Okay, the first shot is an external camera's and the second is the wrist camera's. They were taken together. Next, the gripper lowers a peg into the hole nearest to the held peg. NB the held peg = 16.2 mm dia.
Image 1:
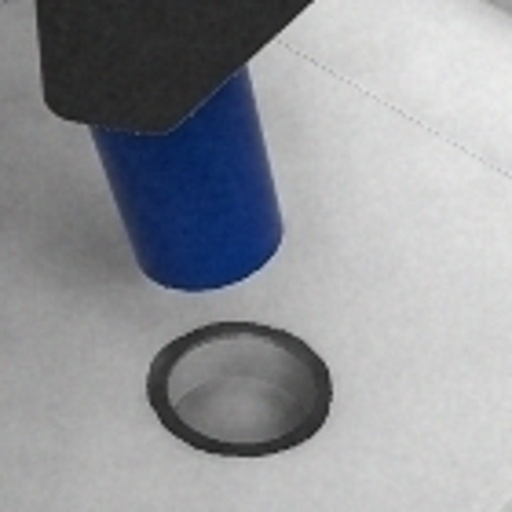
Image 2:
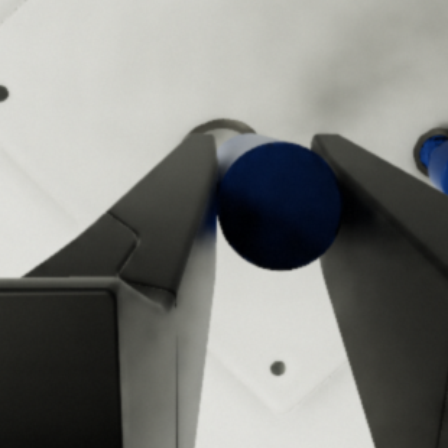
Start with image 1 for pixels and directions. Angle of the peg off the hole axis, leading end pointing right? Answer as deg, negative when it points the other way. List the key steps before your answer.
Leading end at (209, 239)
10 mm back along its center line: (188, 167)
If it were straight, that would be at (210, 164)
The difference has a component of 22.2 px left
At about 10.07 px/mm, that's 22.2 / 10.07 = 2.2 mm
Its rear end leans asin(2.2 / 10) = 13° that way, so its leading end points right
Answer: +13

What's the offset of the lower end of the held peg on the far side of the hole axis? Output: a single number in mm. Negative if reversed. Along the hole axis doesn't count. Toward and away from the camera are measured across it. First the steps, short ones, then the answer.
Image 1: leading end at (209, 239), hole at (242, 386)
Image 2: leading end at (249, 174), hole at (221, 166)
Let g be the gap along the axis, d the offset away from image 1's camera, and s the offset to the right in image 1
s ≈ -4.2 mm
In image 1 it looks 15.4 mm out along the axis: 0.67 g + 0.74 d + 0.01 s = 15.4
In image 2 it looks 5.1 mm across the axis (right is positive): 0.96 d - 0.28 s = 5.1
Solving: g = 18.5 mm, d = 4.1 mm
Answer: +4.1
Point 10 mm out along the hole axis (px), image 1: (245, 325)
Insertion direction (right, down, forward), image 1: [-0.12, 0.64, 0.75]
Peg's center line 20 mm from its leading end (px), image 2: (259, 184)
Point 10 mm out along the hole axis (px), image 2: (224, 180)
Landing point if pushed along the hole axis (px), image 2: (241, 149)
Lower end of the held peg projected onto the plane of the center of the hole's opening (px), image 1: (206, 359)

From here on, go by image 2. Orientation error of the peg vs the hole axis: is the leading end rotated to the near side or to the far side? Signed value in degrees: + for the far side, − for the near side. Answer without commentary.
+13

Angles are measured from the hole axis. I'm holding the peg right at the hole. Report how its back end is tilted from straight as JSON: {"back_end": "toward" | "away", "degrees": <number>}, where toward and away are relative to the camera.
{"back_end": "toward", "degrees": 13}
